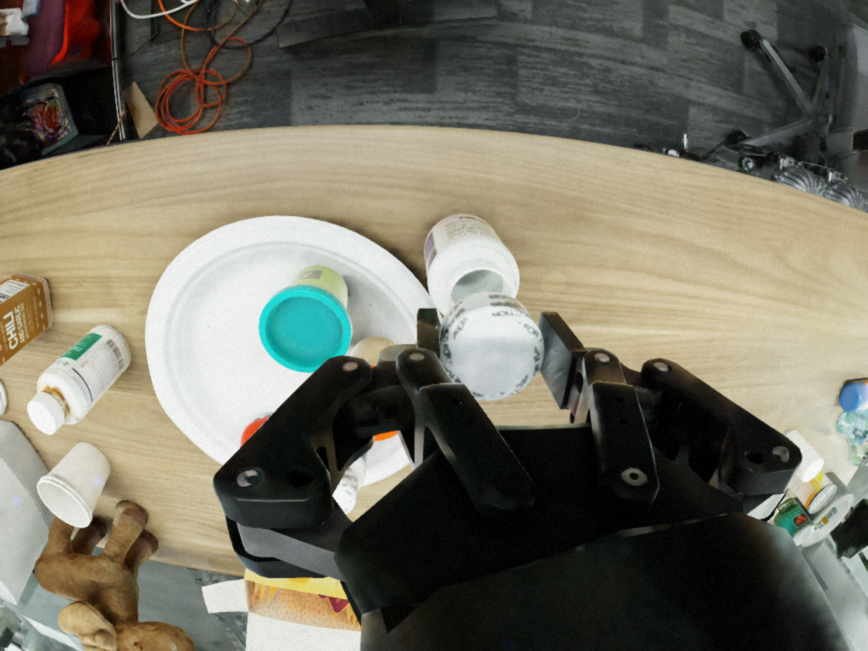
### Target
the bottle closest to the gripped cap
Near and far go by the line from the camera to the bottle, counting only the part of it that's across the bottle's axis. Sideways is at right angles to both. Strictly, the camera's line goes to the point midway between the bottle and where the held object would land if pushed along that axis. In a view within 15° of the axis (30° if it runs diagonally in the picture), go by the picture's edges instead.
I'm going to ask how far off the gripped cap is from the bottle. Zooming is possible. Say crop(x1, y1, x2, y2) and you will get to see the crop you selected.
crop(390, 230, 550, 390)
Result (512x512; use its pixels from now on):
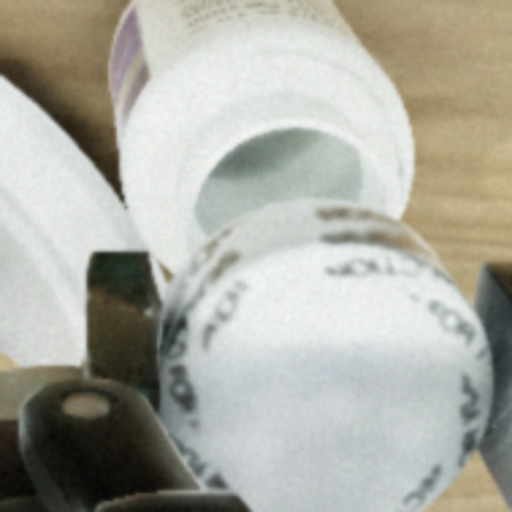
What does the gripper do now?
Shift the gripped cap 3.6 mm right and 1.6 mm toward the camera. Then guide it straight on.
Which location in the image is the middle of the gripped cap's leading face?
(305, 338)
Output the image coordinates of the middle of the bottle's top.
(291, 222)
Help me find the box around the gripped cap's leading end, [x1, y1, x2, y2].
[152, 195, 454, 469]
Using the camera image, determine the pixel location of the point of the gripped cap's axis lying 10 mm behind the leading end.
(318, 375)
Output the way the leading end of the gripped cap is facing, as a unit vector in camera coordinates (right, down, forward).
[-0.05, -0.41, 0.91]
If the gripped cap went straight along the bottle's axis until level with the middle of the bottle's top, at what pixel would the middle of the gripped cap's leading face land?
(271, 240)
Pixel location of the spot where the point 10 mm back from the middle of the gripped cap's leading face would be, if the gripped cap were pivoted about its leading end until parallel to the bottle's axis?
(318, 377)
